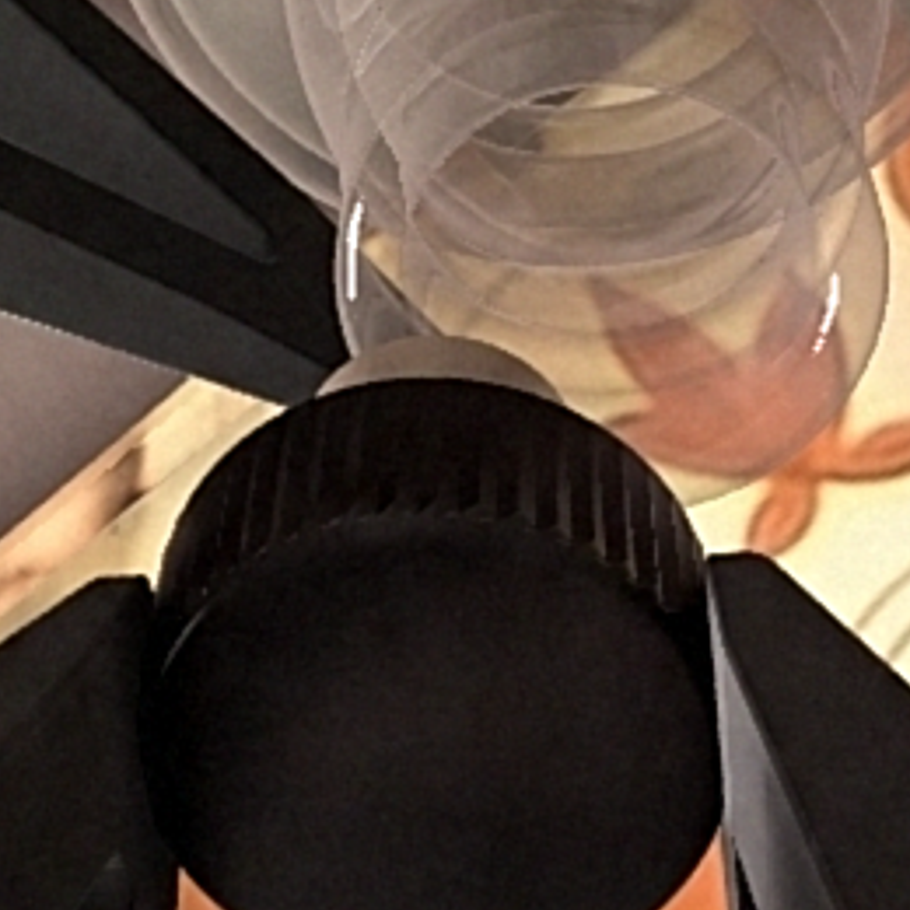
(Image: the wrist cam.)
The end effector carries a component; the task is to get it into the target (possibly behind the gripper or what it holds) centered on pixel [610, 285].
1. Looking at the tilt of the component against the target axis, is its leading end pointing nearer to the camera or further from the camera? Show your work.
If it were straight, the component would be seen about 29° from end-on
It's seen about 33° from end-on
Its rear end leans 33 - 29 = 4° further from the camera, so its leading end points nearer to the camera
Answer: nearer

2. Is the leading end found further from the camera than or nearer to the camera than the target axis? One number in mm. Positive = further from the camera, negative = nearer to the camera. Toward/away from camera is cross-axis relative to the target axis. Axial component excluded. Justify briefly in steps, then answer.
Leading end at (439,444), target at (610,285)
Gap along the axis ≈ 1.1 mm
Pushed straight in, it lands at (440,435)
Its miss has a component of 149.8 px further from the camera
Scale that way ≈ 16.2 px/mm
Offset = 149.8 / 16.2 = 9.2 mm
Answer: 9.2

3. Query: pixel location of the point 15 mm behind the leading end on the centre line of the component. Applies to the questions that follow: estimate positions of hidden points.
(434,608)

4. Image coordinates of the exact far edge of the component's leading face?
(443,558)

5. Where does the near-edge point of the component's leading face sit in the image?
(436,325)

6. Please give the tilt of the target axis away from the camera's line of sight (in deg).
26

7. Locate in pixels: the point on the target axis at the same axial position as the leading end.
(611,293)

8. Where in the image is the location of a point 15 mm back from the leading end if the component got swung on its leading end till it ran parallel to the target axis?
(432,590)

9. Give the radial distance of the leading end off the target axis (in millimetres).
13.2
